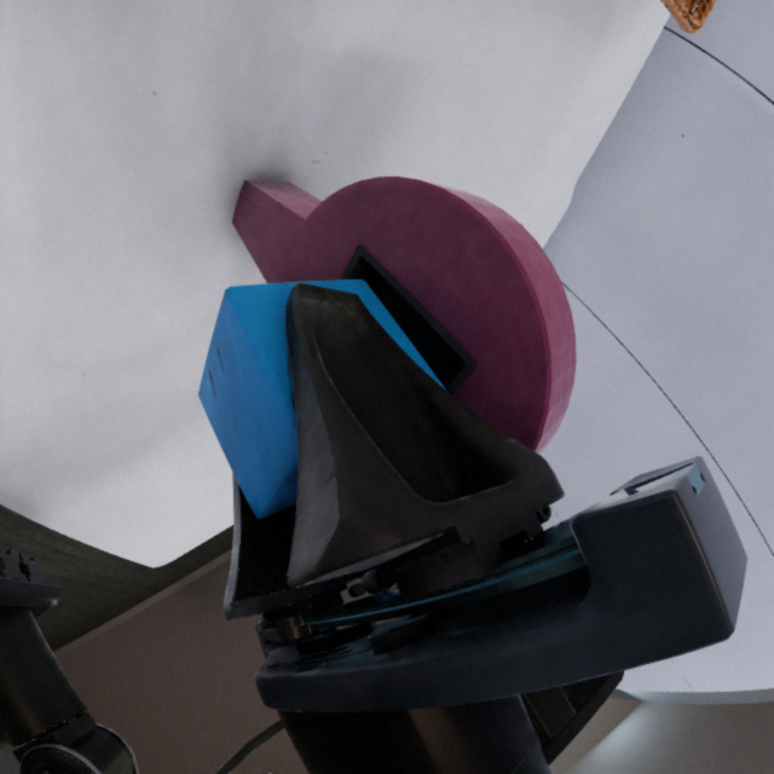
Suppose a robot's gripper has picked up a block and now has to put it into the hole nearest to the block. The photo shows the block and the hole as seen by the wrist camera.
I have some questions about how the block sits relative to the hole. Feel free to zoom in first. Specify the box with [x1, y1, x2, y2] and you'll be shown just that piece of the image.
[240, 180, 620, 560]
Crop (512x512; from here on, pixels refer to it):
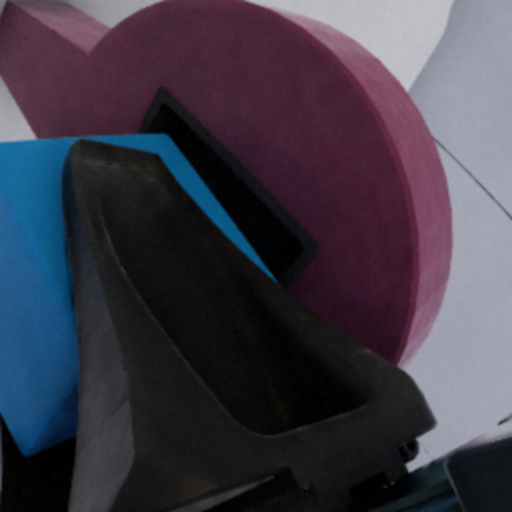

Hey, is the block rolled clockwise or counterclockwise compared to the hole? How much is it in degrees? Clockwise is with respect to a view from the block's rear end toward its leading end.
Clockwise, 4°

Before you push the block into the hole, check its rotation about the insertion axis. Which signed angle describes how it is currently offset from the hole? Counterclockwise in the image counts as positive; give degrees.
-4°

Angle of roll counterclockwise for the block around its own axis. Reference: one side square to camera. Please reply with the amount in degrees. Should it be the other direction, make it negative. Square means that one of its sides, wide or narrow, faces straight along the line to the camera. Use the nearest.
27

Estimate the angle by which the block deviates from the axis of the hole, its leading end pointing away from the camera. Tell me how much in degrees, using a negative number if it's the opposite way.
-1

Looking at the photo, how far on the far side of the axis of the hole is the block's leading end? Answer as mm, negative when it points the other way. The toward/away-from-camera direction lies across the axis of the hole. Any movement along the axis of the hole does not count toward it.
2
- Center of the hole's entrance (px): (180, 243)
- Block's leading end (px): (173, 267)
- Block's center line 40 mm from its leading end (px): (39, 303)
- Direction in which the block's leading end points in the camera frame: [0.69, -0.21, 0.69]
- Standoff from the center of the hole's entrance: 3 mm
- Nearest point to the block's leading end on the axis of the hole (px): (172, 246)
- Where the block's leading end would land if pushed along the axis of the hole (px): (181, 264)
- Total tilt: 4°
